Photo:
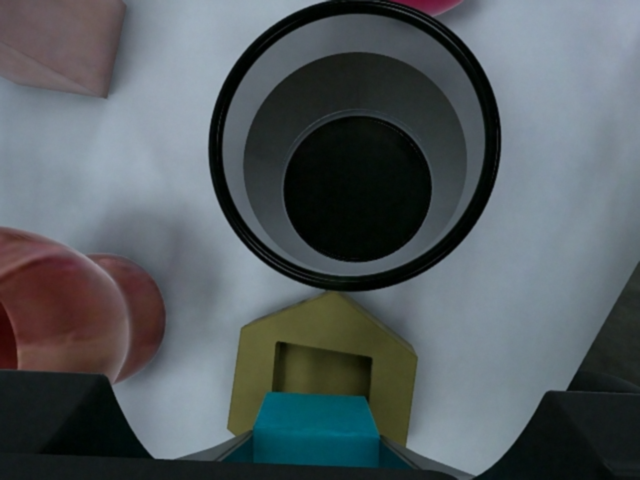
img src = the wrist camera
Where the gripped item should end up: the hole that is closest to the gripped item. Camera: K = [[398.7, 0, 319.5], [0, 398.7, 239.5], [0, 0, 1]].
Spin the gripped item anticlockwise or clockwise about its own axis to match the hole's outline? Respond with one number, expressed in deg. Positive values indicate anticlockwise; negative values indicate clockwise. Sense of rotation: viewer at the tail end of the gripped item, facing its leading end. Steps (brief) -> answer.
Across its leading end, its midline runs from (262, 436) to (367, 441)
Matched to the hole, that would run from (263, 432) to (367, 445)
So it's rolled about 4° anticlockwise
Final answer: -4
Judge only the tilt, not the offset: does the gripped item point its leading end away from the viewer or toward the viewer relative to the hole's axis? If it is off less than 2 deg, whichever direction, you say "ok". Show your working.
Leading end at (315, 439)
20 mm back along its center line: (316, 462)
If it were straight, that would be at (309, 463)
The difference has a component of 3.2 px toward the viewer
At about 2.58 px/mm, that's 3.2 / 2.58 = 1.2 mm
Its tail end leans asin(1.2 / 20) = 3° that way, so its leading end points away from the viewer
Final answer: away
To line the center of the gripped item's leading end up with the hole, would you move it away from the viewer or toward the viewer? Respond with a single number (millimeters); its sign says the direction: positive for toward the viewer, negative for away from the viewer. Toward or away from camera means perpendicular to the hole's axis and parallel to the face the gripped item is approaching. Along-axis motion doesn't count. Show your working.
Leading end at (315, 439), hole at (319, 394)
Gap along the axis ≈ 20.1 mm
Pushed straight in, it lands at (320, 419)
Its miss has a component of 24.2 px away from the viewer
Scale that way ≈ 2.05 px/mm
Offset = 24.2 / 2.05 = 11.8 mm
Final answer: 11.8
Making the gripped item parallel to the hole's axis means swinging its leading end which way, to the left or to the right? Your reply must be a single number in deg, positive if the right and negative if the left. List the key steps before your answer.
Leading end at (315, 439)
20 mm back along its center line: (316, 462)
If it were straight, that would be at (309, 463)
The difference has a component of 7.2 px to the right
At about 2.62 px/mm, that's 7.2 / 2.62 = 2.7 mm
Its tail end leans asin(2.7 / 20) = 8° that way, so its leading end points to the left
Final answer: 8
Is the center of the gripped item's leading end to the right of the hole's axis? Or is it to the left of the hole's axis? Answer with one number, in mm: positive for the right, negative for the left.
3.7
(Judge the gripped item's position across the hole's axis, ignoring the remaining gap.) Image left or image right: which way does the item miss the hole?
Image right
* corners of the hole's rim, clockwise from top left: (276, 340), (377, 357), (364, 449), (264, 429)
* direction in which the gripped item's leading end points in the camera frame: [-0.04, 0.05, 1.00]
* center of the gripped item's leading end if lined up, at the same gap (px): (314, 410)
